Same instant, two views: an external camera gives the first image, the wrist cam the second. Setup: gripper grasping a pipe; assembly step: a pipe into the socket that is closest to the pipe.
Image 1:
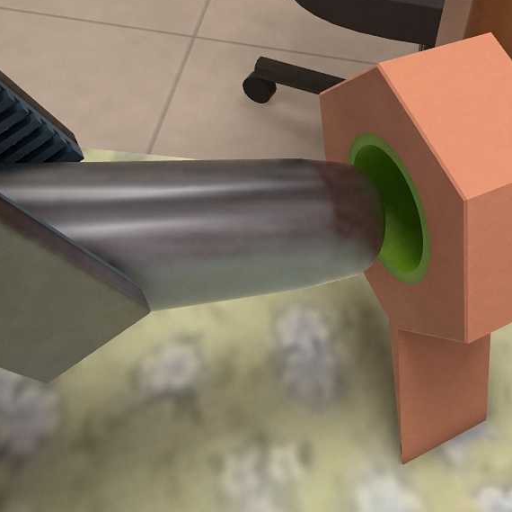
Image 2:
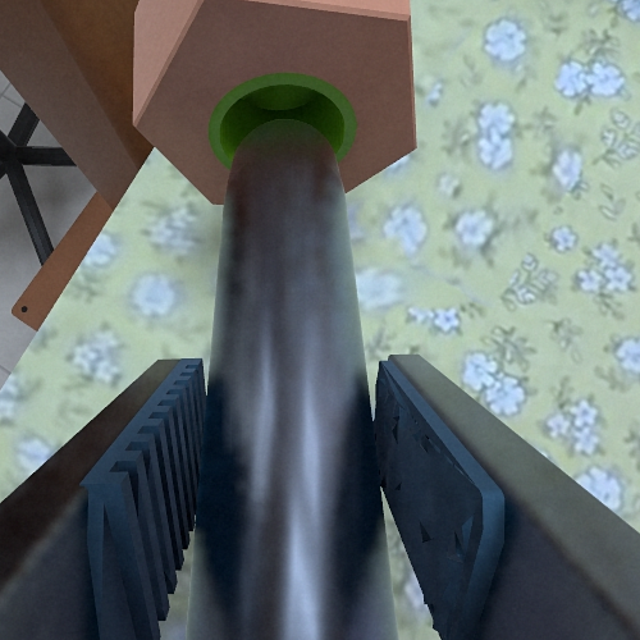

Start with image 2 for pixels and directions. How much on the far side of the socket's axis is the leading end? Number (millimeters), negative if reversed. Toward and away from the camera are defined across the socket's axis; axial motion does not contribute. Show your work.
Image 2: leading end at (283, 171), socket at (282, 139)
Image 1: leading end at (350, 219), socket at (386, 209)
Let g be the gap along the axis, d the offset away from image 2's camera, and s the offset to the right in image 2
s ≈ 0.3 mm
In image 2 it looks 7.7 mm out along the axis: 0.79 g + 0.62 d = 7.7
In image 1 it looks -0.8 mm across the axis (down is positive): 0.56 d + 0.83 s = -0.8
Solving: g = 11.2 mm, d = -1.9 mm
Final answer: -1.9

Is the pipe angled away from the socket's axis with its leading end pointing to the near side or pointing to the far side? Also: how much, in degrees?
far side, 21°
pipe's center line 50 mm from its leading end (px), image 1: (172, 233)
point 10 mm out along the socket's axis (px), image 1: (353, 221)
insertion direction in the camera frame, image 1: [0.85, -0.29, 0.44]
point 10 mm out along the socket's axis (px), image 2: (282, 171)
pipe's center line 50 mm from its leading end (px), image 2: (286, 312)
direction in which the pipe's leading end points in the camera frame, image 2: [0.00, -0.90, 0.44]
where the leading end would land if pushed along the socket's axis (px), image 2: (283, 134)
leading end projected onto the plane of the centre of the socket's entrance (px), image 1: (387, 205)

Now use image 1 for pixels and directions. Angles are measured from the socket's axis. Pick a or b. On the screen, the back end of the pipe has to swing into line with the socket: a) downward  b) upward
a

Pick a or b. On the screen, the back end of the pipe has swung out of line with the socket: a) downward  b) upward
b
